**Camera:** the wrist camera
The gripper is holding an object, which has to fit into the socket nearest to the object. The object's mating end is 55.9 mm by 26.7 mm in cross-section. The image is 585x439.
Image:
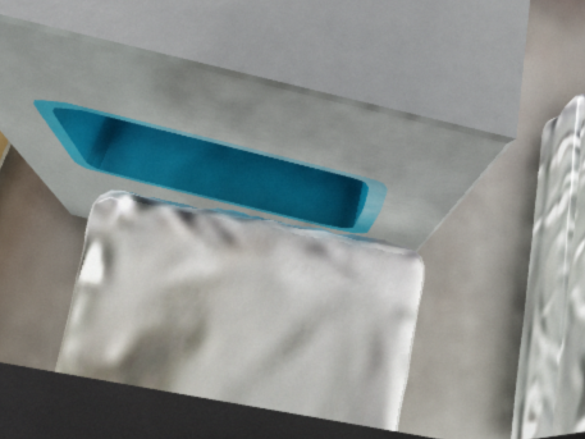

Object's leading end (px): [265, 215]
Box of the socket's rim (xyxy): [46, 101, 375, 233]
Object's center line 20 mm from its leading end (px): [241, 328]
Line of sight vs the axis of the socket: 70°
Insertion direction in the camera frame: [0.23, -0.87, 0.43]
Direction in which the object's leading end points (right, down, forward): [0.20, -0.97, 0.13]
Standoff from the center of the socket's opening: 7 mm
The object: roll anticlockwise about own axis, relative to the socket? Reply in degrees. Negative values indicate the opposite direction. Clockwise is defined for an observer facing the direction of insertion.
-8
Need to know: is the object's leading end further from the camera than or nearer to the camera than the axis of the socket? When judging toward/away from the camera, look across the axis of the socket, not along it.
Nearer
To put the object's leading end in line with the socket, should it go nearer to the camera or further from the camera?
Further
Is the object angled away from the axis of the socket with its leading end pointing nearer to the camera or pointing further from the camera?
Nearer
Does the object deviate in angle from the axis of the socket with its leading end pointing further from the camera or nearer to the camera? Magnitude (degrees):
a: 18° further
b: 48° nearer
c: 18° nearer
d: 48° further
c
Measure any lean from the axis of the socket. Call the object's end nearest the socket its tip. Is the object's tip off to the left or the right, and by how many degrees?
The left, 5°
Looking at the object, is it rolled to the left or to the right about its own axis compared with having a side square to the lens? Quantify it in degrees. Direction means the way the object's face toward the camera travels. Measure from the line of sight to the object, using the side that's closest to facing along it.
4° right
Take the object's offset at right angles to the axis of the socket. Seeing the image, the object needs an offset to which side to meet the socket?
The left
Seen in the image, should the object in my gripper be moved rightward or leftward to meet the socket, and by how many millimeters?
Leftward, 11 mm
